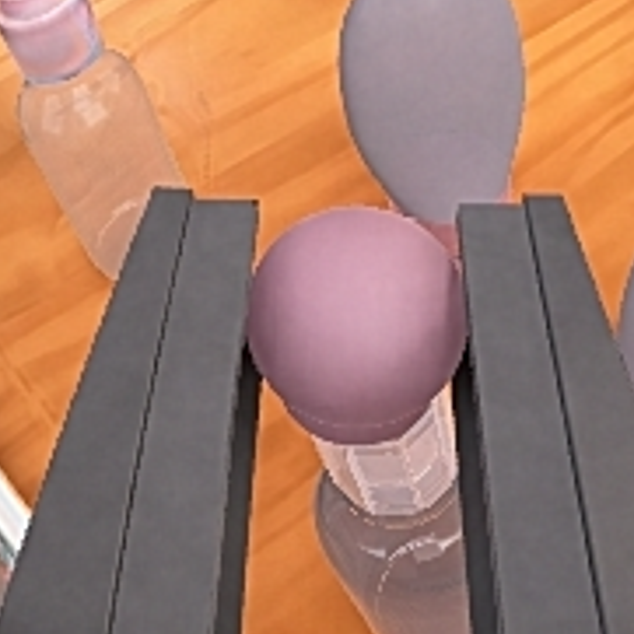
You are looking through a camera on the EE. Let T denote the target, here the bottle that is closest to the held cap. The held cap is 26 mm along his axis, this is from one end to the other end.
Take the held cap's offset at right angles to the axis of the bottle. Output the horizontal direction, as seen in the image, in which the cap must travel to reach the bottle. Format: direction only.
right
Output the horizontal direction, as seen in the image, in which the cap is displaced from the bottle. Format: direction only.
left
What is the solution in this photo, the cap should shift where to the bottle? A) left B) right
B
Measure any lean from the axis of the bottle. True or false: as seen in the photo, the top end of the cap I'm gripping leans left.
False
